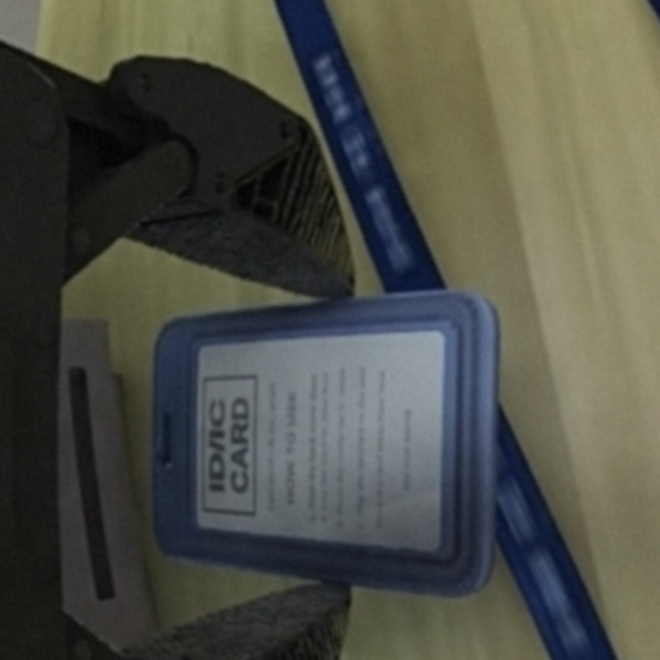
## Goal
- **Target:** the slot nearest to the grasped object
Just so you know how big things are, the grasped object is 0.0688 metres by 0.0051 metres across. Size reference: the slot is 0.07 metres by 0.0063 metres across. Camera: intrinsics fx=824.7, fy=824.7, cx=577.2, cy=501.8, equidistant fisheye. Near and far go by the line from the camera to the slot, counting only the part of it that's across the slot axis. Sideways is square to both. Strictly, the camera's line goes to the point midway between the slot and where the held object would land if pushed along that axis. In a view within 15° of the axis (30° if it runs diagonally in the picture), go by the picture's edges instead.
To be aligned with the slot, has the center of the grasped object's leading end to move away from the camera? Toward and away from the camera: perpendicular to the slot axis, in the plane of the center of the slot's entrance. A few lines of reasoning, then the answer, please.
Leading end at (155, 438), slot at (88, 481)
Gap along the axis ≈ 15.2 mm
Pushed straight in, it lands at (134, 451)
Its miss has a component of 55.3 px away from the camera
Scale that way ≈ 2.91 px/mm
Offset = 55.3 / 2.91 = 19.0 mm
Answer: no
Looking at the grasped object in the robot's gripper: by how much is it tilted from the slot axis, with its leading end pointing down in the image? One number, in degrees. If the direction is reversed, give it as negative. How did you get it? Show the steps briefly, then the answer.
Leading end at (155, 438)
50 mm back along its center line: (281, 440)
If it were straight, that would be at (244, 385)
The difference has a component of 67.0 px down in the image
At about 3.98 px/mm, that's 67.0 / 3.98 = 16.8 mm
Its back end leans asin(16.8 / 50) = 20° that way, so its leading end points up in the image
Answer: -20
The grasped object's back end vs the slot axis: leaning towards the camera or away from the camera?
away
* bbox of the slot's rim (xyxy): [67, 366, 116, 602]
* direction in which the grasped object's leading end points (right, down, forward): [-0.94, -0.06, 0.35]
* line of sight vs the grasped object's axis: 40°
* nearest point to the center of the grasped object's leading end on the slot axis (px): (107, 469)
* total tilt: 20°
